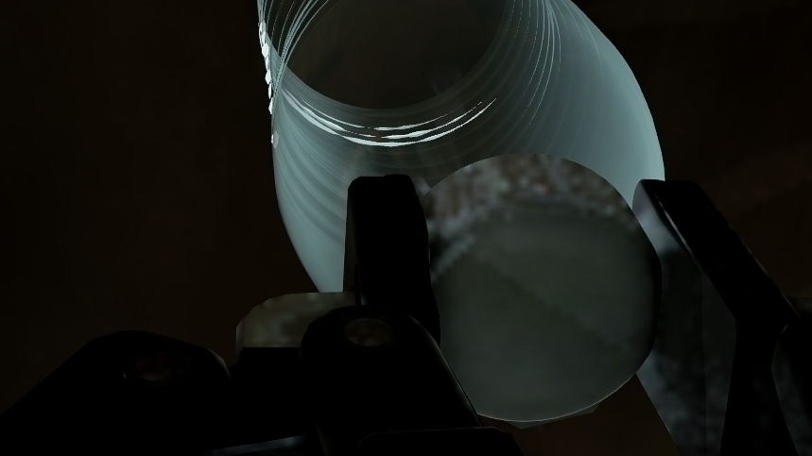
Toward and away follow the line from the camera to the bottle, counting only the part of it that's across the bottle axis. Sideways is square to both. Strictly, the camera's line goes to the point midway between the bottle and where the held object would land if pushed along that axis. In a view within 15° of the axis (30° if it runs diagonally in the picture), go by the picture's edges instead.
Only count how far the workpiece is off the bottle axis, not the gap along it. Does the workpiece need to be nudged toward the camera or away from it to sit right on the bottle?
Away from it
